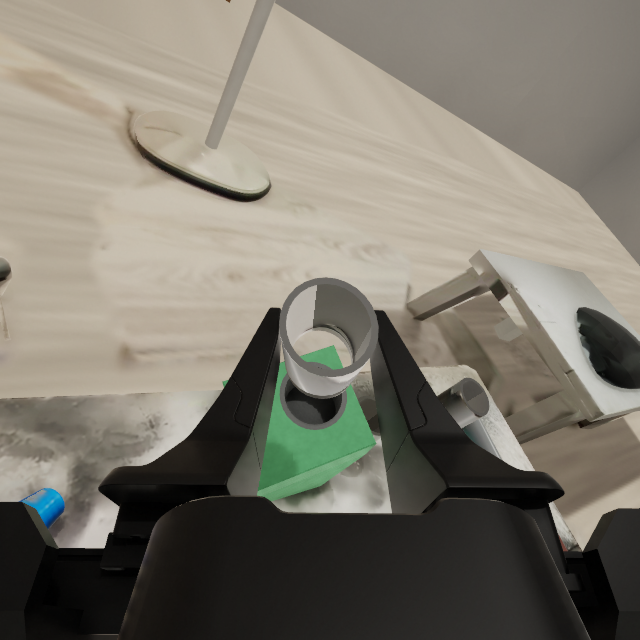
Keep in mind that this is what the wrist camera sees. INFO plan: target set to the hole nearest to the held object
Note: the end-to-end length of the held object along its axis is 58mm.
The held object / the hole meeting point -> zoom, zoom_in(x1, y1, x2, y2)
zoom_in(170, 190, 450, 470)
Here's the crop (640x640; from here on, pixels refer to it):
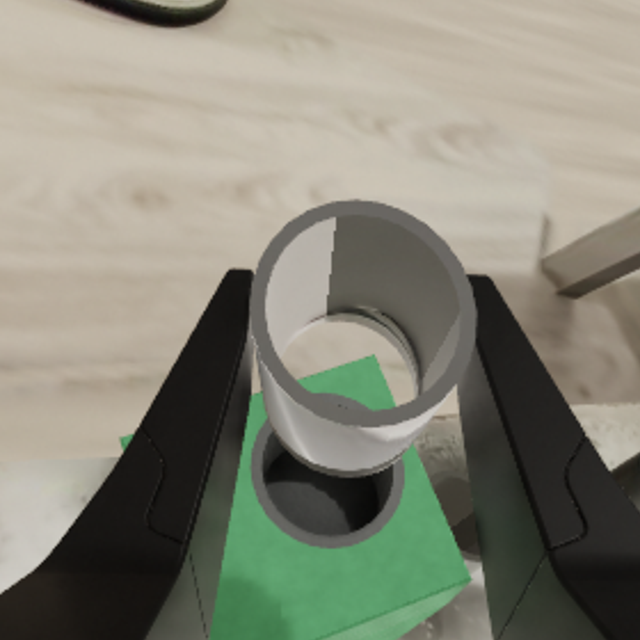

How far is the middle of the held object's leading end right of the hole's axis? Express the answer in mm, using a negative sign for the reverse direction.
-0.6

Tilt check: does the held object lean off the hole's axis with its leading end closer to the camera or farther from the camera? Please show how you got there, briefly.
If it were straight, the held object would be seen about 22° from end-on
It's seen about 12° from end-on
Its back end leans 22 - 12 = 10° closer to the camera, so its leading end points farther from the camera
Answer: Farther

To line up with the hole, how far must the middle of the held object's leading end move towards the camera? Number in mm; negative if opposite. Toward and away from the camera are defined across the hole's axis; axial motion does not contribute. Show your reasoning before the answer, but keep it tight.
Leading end at (343, 392), hole at (327, 467)
Gap along the axis ≈ 86.4 mm
Pushed straight in, it lands at (316, 504)
Its miss has a component of 38.3 px closer to the camera
Scale that way ≈ 3.45 px/mm
Offset = 38.3 / 3.45 = 11.1 mm
Answer: -11.1
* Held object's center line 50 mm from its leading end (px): (359, 324)
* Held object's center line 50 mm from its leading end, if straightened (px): (372, 275)
